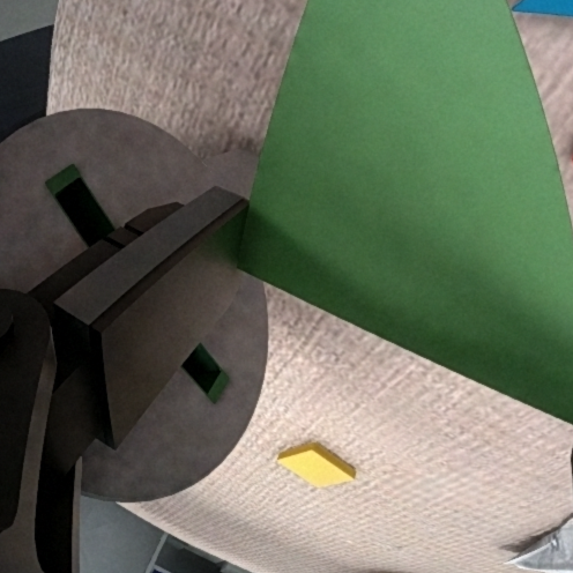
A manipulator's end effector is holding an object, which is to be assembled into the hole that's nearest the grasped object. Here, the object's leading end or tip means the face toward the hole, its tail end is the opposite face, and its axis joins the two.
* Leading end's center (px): [242, 257]
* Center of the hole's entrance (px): [141, 292]
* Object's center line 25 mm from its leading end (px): [374, 218]
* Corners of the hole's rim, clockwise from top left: [54, 194], [79, 176], [221, 370], [207, 394]
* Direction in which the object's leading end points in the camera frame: [-0.89, 0.18, 0.42]
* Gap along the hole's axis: 34.3 mm
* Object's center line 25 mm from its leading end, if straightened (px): [373, 214]
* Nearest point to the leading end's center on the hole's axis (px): [252, 252]
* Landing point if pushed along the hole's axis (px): [132, 297]

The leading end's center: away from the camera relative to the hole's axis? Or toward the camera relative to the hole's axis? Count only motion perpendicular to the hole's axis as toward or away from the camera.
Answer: Toward

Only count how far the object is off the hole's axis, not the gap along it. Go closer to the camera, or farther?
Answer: Farther.

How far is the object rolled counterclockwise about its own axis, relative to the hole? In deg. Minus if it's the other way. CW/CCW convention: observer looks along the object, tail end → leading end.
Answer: -2

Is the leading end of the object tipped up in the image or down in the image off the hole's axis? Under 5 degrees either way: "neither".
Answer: neither

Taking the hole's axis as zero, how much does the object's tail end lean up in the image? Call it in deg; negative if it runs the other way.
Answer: -1
